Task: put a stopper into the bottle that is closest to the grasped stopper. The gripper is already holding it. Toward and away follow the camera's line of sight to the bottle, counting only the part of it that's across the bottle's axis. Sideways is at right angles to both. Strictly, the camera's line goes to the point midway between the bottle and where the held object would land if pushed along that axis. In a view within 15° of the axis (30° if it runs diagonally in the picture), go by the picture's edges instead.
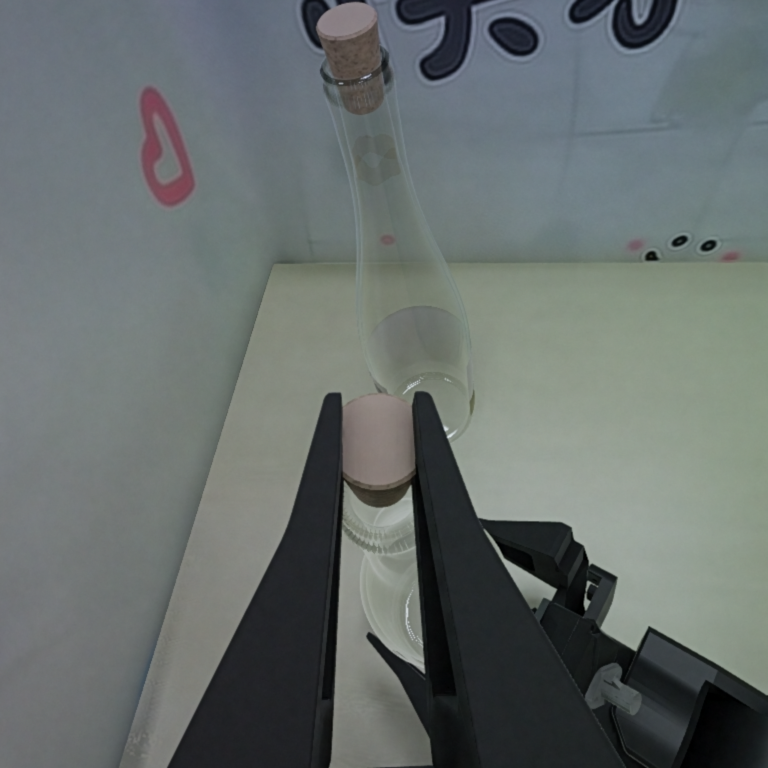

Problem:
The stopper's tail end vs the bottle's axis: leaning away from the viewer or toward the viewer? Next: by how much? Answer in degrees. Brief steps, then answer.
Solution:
If it were straight, the stopper would be seen about 22° from end-on
It's seen about 15° from end-on
Its tail end leans 22 - 15 = 7° toward the viewer, so its lower end points away from the viewer
Answer: 7° toward
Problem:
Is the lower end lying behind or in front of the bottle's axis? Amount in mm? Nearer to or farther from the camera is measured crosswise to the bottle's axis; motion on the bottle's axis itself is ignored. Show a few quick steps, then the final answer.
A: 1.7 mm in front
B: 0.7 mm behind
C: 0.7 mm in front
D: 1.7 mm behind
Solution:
Lower end at (380, 478), bottle at (381, 487)
Gap along the axis ≈ 2.2 mm
Pushed straight in, it lands at (381, 480)
Its miss has a component of 5.8 px away from the viewer
Scale that way ≈ 3.38 px/mm
Offset = 5.8 / 3.38 = 1.7 mm
Answer: D
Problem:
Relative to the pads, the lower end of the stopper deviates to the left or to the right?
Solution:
right
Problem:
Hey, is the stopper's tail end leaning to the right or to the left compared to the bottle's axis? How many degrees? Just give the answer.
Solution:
6° right
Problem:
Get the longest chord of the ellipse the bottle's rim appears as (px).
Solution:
80
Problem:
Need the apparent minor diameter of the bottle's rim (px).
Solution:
74
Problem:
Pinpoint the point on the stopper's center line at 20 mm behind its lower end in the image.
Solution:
(378, 456)
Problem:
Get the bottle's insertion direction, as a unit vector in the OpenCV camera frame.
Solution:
[0.17, 0.48, 0.86]
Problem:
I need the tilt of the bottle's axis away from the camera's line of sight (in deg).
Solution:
21
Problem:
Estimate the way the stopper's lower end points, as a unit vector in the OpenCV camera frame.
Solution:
[0.01, 0.42, 0.91]
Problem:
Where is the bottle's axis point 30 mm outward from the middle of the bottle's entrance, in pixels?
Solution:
(359, 445)
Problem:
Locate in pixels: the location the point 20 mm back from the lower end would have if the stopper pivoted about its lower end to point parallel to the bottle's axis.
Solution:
(365, 450)
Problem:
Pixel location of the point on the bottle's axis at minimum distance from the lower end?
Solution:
(380, 484)
